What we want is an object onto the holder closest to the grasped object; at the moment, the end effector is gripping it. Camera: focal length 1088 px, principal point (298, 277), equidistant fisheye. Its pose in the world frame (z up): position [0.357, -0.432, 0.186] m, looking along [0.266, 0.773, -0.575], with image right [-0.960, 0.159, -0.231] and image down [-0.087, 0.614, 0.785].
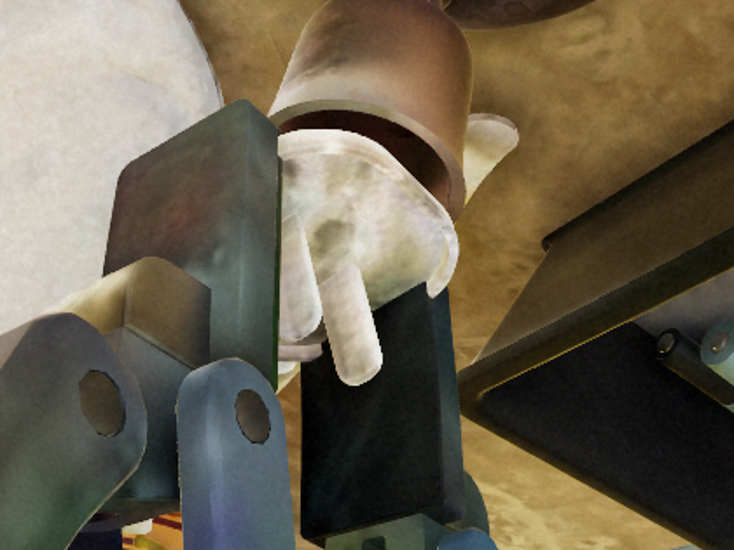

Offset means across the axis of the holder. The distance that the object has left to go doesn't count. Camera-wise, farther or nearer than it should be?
Farther
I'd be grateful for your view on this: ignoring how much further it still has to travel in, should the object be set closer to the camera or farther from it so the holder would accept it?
closer
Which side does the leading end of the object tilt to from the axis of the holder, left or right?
Left
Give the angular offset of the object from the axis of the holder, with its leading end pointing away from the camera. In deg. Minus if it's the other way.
11
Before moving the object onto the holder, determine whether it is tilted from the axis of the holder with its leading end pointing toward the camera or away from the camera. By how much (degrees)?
11 degrees away
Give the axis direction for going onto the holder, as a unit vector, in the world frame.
[0.00, 0.00, -1.00]
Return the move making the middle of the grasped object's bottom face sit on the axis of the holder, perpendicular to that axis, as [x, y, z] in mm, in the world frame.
[-5.1, -3.7, 0.0]
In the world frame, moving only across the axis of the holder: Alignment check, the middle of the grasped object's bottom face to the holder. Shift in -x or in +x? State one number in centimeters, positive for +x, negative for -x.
-0.51
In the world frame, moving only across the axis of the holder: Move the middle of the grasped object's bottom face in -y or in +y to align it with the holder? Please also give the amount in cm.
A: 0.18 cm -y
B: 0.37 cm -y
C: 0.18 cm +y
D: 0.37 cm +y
B
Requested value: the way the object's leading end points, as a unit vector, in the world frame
[0.39, 0.05, -0.92]
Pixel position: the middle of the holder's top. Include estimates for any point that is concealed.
(354, 180)
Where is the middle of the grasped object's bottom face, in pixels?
(307, 246)
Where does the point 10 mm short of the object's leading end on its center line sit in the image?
(320, 302)
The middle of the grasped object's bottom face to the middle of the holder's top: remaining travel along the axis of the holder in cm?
0.87 cm
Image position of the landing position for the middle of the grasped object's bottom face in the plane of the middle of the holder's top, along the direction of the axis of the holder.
(321, 197)
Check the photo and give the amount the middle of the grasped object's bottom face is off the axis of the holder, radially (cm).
0.63
